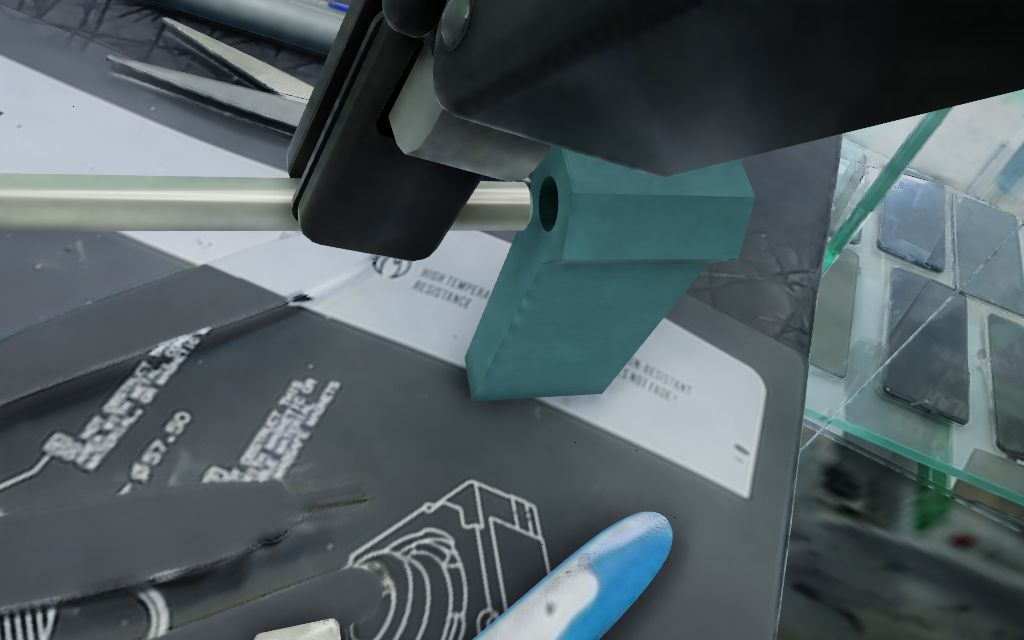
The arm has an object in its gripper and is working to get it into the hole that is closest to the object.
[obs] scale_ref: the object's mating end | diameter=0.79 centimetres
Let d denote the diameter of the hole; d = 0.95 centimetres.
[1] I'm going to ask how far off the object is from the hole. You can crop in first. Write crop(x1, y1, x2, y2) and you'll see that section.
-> crop(500, 130, 640, 270)
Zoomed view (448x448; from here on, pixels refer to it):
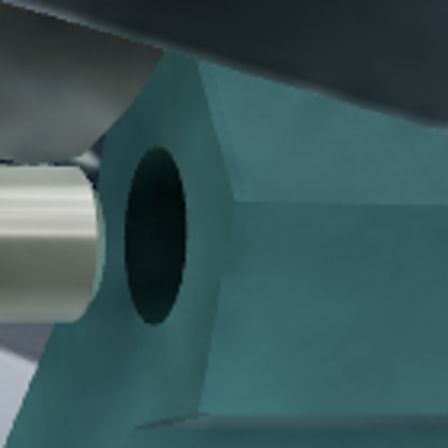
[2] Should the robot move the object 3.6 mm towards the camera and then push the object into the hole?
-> No. That move goes the wrong way. Move the object 3.6 mm away from the camera. Then push it straight in.
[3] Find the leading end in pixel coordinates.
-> x=86, y=244
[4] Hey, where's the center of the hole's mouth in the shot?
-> x=154, y=236
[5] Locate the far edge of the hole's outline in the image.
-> x=124, y=236
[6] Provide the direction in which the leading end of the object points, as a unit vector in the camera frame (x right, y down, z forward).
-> [0.95, -0.03, 0.30]
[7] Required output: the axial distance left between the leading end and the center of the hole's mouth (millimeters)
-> 5.1 mm
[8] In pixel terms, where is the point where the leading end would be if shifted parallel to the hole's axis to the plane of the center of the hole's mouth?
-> x=179, y=246
